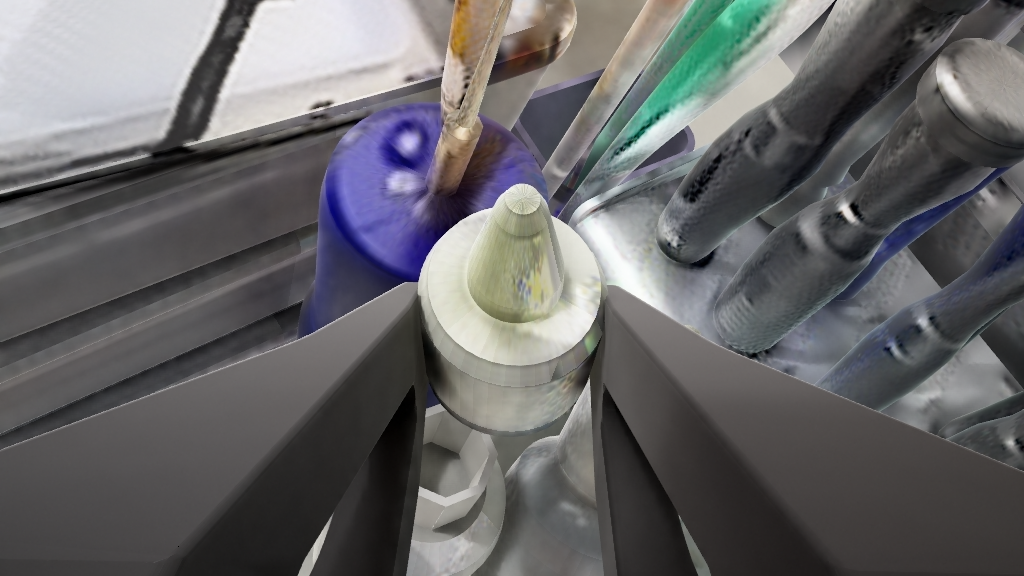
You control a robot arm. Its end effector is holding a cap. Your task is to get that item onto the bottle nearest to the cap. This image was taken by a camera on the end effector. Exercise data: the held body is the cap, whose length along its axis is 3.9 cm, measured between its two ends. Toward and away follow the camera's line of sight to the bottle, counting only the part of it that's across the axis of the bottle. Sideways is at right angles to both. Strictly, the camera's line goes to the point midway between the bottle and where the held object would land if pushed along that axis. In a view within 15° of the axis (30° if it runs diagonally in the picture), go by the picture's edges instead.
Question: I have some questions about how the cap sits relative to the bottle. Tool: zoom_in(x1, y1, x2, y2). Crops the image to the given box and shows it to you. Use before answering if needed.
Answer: zoom_in(270, 106, 740, 576)
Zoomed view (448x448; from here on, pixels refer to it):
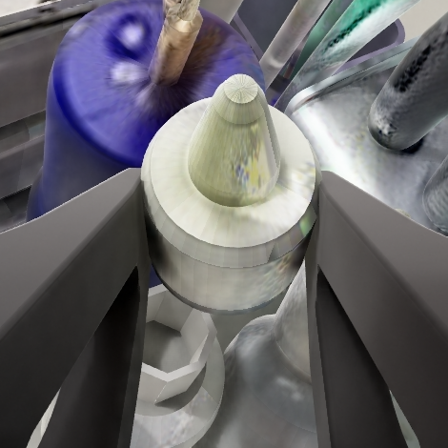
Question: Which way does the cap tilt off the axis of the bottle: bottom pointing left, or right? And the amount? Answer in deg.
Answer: Right, 10 degrees
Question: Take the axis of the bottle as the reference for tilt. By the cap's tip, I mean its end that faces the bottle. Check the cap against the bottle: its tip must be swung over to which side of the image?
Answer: Left
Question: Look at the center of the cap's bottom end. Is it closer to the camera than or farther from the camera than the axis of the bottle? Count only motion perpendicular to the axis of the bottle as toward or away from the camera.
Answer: Farther
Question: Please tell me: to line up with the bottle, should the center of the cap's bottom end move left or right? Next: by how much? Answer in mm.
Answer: Left, 1 mm
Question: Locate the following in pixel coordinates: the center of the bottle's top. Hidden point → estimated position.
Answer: (166, 330)
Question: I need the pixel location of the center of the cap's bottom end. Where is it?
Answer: (224, 240)
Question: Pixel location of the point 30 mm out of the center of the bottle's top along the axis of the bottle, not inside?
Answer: (197, 271)
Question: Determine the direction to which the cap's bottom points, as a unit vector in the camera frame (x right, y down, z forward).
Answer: [-0.03, 0.47, 0.88]
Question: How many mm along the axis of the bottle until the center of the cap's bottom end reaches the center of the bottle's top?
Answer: 37 mm
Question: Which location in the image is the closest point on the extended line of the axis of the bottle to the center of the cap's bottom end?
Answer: (206, 254)
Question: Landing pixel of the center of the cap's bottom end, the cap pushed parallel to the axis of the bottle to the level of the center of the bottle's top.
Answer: (181, 319)
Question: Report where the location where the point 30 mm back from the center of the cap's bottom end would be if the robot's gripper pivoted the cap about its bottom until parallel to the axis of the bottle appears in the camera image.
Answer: (282, 135)
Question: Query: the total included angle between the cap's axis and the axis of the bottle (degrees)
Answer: 11 degrees
